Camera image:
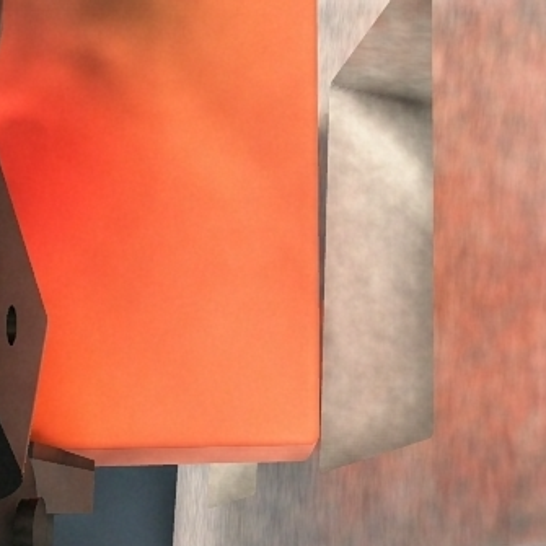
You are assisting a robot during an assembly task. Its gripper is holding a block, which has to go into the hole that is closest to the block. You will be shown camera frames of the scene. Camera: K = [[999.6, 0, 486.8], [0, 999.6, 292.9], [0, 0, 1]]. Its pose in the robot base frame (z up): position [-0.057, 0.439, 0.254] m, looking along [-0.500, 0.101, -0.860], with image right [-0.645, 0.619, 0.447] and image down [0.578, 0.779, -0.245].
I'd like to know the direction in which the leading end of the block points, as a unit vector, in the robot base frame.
[-0.73, 0.63, 0.24]
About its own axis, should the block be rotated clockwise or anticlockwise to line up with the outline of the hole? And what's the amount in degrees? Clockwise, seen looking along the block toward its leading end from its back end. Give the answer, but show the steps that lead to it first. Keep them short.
Across its leading end, its midline runs from (315, 32) to (316, 454)
Matched to the hole, that would run from (314, 38) to (317, 452)
So it's rolled about 3° clockwise
Final answer: Anticlockwise, 3°
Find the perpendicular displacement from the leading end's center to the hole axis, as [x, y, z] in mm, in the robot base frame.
[-0.3, -0.4, 4.6]
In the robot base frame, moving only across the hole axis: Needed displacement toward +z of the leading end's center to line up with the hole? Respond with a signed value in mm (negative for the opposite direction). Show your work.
Move toward the bottom of the picture ≈ -2.0 mm, along [0.64, 0.69, -0.34]
Move further from the camera ≈ -4.1 mm, along [-0.23, -0.25, -0.94]
z: -2.0 × -0.34 + -4.1 × -0.94 = 4.5 mm
Final answer: 4.5
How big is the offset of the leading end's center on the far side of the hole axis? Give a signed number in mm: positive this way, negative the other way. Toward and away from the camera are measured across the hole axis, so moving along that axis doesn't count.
4.1
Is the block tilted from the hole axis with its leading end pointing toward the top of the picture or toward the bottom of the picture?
Up
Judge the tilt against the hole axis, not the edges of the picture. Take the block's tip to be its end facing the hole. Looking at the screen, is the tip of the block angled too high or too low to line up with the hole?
Too high
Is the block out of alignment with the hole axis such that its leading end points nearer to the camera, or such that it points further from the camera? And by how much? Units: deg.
Nearer, 13°
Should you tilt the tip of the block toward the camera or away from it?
away
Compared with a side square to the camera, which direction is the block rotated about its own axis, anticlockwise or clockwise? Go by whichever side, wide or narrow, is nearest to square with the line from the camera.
Anticlockwise
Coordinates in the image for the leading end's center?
(316, 233)
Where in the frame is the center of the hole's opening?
(371, 226)
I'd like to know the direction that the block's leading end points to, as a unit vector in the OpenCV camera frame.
[0.98, 0.01, 0.22]
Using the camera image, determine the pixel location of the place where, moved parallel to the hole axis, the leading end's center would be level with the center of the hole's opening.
(360, 239)
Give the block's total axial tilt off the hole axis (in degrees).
14°
